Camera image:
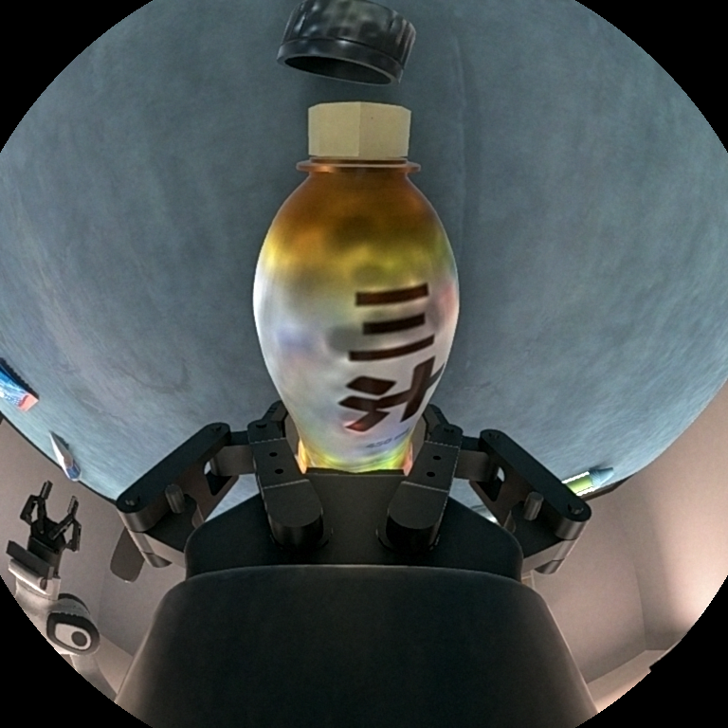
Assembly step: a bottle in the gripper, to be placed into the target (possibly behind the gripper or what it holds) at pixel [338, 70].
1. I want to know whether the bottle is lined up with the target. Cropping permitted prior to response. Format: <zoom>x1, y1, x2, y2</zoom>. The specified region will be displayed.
<zoom>180, 0, 610, 430</zoom>
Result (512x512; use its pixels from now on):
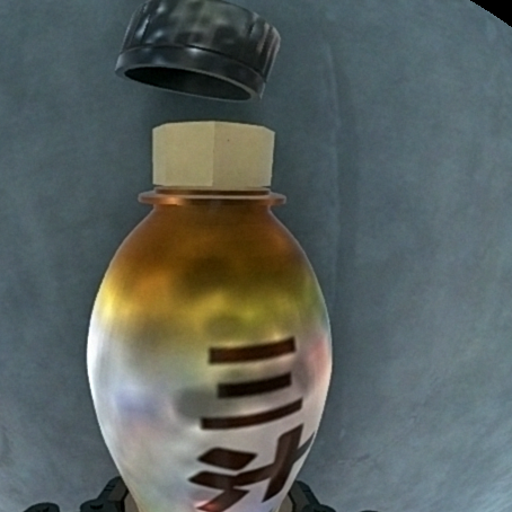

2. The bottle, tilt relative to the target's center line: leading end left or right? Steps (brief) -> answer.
Leading end at [213, 127]
50 mm back along its center line: [209, 326]
If it were straight, that would be at [164, 321]
The difference has a component of 44.6 px right
At about 3.83 px/mm, that's 44.6 / 3.83 = 11.6 mm
Its back end leans asin(11.6 / 50) = 13° that way, so its leading end points left
So: Left
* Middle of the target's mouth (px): [188, 83]
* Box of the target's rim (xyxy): [124, 66, 251, 100]
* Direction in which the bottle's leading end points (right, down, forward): [0.03, -0.71, -0.70]
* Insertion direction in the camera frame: [0.26, -0.69, -0.68]
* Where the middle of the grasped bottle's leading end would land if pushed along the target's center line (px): [225, 91]
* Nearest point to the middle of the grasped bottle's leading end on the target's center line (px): [177, 120]
